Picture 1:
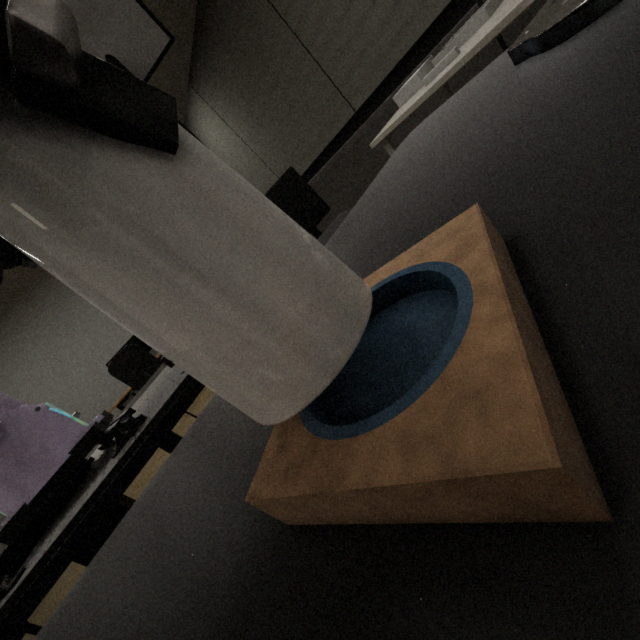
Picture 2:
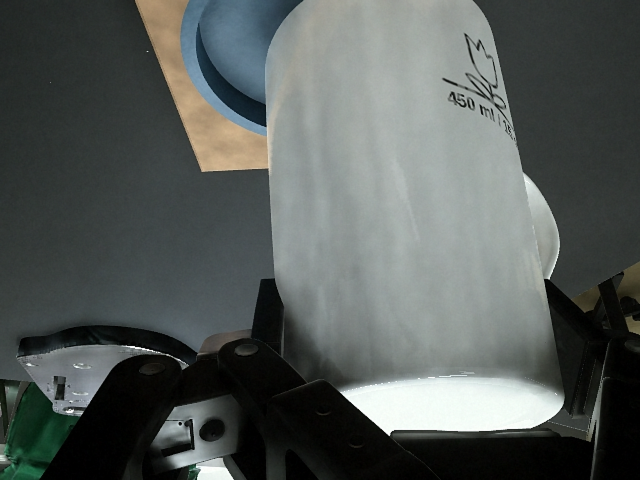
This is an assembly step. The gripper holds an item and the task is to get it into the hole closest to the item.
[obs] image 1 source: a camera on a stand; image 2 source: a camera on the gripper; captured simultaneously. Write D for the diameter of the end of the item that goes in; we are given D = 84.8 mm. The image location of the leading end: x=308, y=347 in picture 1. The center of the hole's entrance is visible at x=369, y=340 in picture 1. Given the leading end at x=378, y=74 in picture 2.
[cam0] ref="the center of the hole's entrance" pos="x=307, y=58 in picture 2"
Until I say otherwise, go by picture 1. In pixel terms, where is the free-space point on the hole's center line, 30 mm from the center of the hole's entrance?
x=324, y=298

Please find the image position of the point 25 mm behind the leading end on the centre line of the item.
x=269, y=317

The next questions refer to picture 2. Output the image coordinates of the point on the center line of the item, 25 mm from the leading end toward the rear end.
x=384, y=123

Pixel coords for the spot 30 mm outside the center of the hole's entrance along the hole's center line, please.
x=307, y=114

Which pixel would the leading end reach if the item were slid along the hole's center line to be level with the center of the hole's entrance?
x=375, y=48

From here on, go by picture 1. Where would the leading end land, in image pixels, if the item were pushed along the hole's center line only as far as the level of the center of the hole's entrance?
x=329, y=364

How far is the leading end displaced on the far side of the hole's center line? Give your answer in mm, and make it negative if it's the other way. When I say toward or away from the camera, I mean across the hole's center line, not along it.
15.9

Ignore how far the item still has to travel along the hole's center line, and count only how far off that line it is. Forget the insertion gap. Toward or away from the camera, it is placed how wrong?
Too far away from the camera

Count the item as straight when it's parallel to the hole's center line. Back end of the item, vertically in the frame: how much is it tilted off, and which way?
2°, down
